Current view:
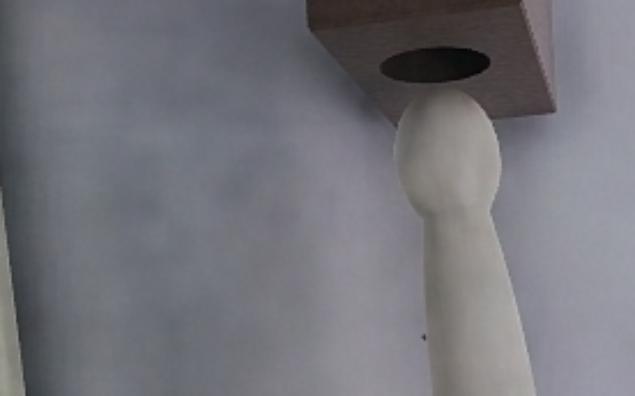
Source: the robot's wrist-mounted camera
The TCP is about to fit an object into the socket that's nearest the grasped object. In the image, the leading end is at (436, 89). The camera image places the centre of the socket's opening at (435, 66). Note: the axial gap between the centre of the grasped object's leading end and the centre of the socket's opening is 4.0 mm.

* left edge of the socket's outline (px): (379, 69)
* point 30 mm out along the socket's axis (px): (446, 281)
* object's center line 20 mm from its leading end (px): (458, 232)

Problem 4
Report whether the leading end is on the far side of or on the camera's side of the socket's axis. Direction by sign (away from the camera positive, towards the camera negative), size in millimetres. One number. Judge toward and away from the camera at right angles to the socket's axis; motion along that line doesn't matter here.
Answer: -2.3

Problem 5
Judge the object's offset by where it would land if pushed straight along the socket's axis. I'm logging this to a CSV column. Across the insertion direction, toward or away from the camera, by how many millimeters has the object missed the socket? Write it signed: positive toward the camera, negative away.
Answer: 2.3

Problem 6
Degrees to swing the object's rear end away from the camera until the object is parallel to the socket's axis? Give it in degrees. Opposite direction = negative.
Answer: 1

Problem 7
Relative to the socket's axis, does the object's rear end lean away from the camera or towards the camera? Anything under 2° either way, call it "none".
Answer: none
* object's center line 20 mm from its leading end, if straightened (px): (444, 234)
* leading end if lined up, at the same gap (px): (436, 94)

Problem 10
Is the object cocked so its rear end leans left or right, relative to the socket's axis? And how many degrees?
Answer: right, 6°
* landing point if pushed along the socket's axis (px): (435, 60)
